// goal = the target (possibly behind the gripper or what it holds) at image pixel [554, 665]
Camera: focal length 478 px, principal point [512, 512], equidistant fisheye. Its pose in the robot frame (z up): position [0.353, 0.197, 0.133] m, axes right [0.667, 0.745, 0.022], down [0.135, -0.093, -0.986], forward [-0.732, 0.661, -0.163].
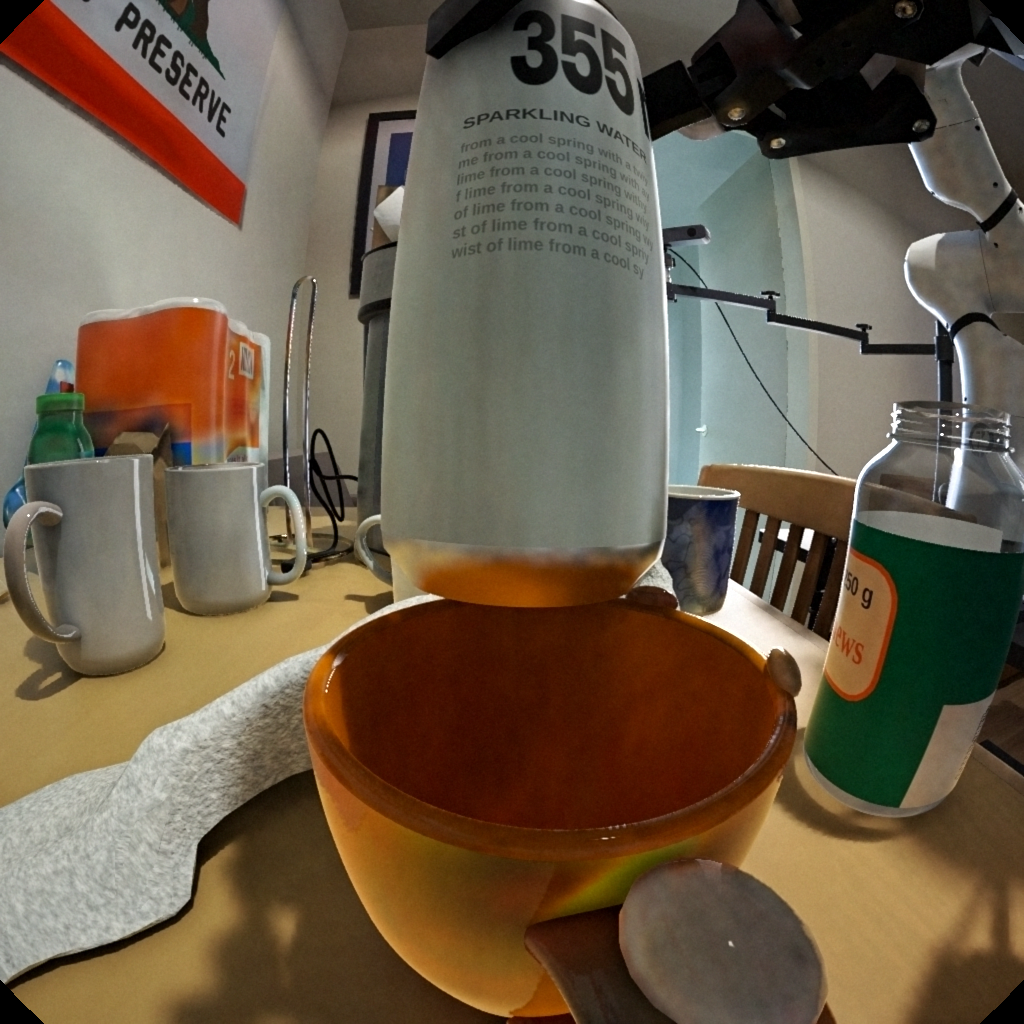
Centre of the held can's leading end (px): [521, 582]
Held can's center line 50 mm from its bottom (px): [528, 344]
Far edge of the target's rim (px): [551, 593]
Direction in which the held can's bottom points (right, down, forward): [-0.03, 1.00, 0.06]
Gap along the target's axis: 9.2 mm
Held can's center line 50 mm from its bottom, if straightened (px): [527, 338]
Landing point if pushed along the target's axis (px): [520, 623]

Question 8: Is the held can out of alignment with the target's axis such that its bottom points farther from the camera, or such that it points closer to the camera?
Closer

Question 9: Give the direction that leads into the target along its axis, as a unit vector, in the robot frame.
[0.00, 0.00, -1.00]

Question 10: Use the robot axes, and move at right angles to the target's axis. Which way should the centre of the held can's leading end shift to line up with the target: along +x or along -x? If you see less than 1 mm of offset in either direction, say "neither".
+x

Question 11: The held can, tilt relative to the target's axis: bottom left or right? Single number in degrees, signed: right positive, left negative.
0

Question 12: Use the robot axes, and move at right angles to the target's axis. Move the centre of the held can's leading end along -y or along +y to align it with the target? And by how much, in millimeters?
-y, 8.7 mm

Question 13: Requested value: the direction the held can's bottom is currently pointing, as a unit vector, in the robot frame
[0.07, -0.07, -0.99]

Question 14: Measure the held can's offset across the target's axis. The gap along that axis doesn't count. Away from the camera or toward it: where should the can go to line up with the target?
Toward it
